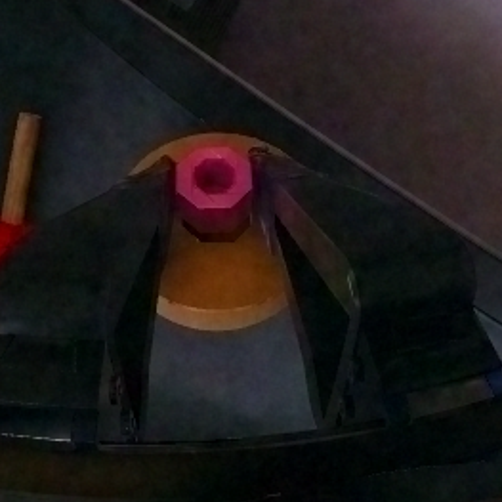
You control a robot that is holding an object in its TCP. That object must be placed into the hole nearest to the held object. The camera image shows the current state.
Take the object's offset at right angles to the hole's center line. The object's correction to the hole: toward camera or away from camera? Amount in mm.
Away from camera, 1.8 mm.

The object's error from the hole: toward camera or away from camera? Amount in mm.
Toward camera, 1.8 mm.
